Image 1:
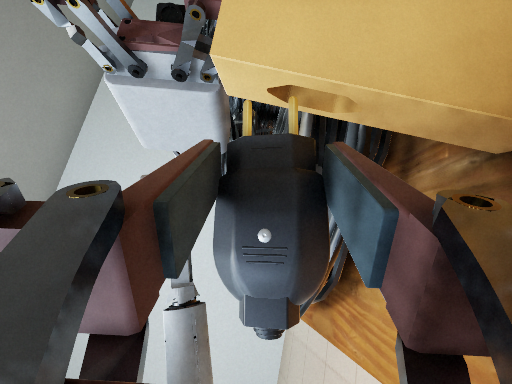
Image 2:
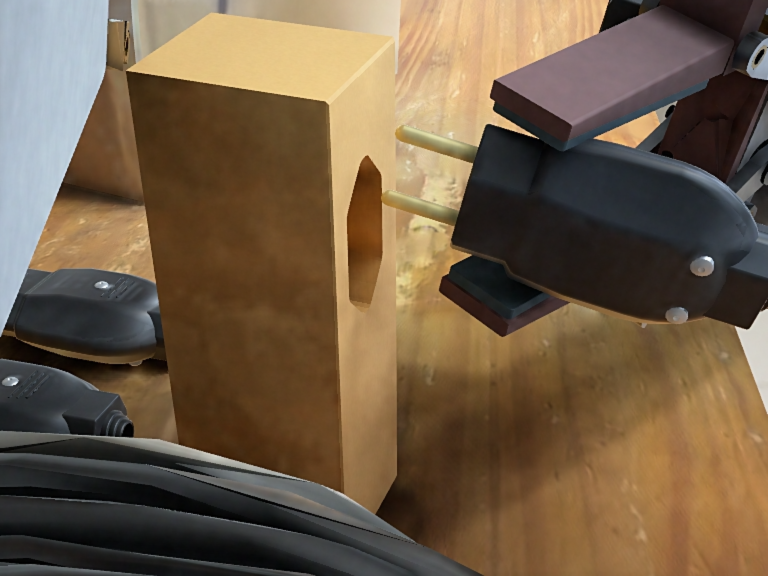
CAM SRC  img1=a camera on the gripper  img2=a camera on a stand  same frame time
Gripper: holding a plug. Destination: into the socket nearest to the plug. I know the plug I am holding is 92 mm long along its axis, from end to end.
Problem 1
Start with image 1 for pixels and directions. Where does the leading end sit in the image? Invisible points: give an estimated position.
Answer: [269, 98]
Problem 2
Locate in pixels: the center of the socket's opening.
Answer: [314, 100]
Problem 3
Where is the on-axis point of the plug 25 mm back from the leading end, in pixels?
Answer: [269, 157]
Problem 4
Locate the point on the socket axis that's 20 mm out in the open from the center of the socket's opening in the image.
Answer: [303, 146]
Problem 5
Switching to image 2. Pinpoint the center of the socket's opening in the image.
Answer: [365, 237]
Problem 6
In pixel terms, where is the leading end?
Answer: [388, 163]
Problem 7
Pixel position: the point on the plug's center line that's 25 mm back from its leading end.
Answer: [495, 196]
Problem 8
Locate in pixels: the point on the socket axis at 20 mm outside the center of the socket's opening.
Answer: [447, 253]
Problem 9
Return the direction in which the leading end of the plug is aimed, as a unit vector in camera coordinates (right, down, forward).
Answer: [-0.95, -0.30, 0.07]
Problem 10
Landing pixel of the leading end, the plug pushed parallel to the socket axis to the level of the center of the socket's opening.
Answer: [369, 160]
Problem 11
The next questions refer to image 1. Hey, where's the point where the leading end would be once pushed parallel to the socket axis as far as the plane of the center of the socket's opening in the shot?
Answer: [272, 87]
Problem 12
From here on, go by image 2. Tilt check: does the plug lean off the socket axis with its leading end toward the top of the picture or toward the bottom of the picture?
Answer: Up
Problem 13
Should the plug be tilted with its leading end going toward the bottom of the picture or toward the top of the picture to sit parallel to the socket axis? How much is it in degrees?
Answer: 7° down
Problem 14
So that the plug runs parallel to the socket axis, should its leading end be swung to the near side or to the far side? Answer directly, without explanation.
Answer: Far side
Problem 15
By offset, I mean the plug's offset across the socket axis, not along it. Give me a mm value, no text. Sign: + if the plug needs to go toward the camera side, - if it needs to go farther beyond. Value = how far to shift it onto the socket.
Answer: -6.3
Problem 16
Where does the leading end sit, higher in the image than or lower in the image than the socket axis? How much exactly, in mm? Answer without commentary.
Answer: 17.4 mm higher
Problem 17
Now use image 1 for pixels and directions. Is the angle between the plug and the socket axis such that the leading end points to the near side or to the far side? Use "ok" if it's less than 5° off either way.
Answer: Far side
